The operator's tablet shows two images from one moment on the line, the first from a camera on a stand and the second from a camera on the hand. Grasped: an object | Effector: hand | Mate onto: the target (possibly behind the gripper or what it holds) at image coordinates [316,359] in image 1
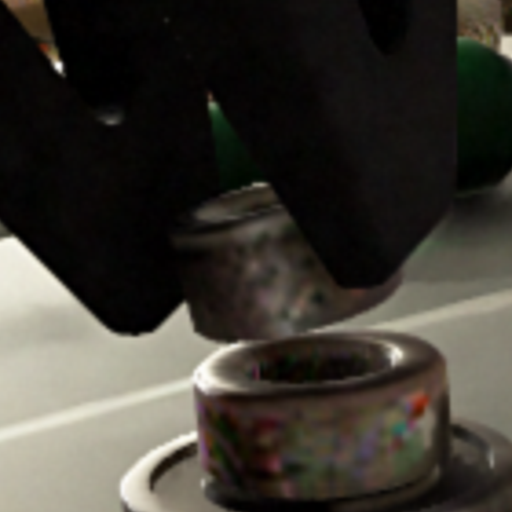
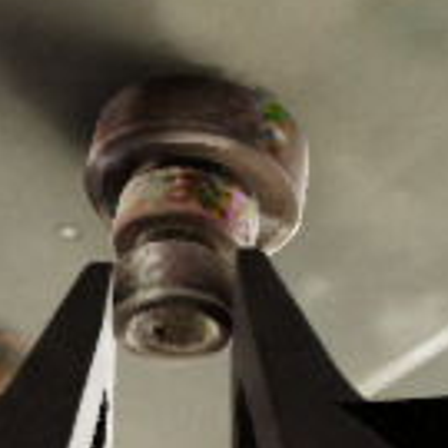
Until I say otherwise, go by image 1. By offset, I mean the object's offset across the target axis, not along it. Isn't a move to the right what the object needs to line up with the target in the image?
Yes

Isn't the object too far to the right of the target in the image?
No

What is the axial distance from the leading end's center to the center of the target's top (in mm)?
4 mm

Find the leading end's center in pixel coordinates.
[300, 311]

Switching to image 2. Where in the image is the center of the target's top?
[179, 256]

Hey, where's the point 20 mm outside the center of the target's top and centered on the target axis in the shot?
[151, 390]

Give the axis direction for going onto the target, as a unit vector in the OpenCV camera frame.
[0.16, -0.73, 0.66]

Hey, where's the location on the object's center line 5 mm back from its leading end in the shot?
[173, 307]

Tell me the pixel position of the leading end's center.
[173, 274]

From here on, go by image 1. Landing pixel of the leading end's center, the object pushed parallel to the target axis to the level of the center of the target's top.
[304, 366]

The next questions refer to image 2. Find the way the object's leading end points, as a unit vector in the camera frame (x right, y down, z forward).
[0.00, -0.72, 0.70]

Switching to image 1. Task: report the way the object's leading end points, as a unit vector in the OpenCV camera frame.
[0.28, 0.95, 0.17]

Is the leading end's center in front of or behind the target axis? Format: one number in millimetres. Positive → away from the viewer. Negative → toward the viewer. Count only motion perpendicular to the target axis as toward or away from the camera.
-2

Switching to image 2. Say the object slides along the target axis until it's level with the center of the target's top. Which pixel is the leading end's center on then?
[179, 248]

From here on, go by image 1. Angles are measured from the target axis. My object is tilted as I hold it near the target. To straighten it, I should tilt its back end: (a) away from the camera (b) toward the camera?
b

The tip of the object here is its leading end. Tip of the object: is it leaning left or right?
Right.

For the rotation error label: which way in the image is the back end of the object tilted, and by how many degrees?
Left, 9.2°

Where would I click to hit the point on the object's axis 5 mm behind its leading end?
[283, 247]
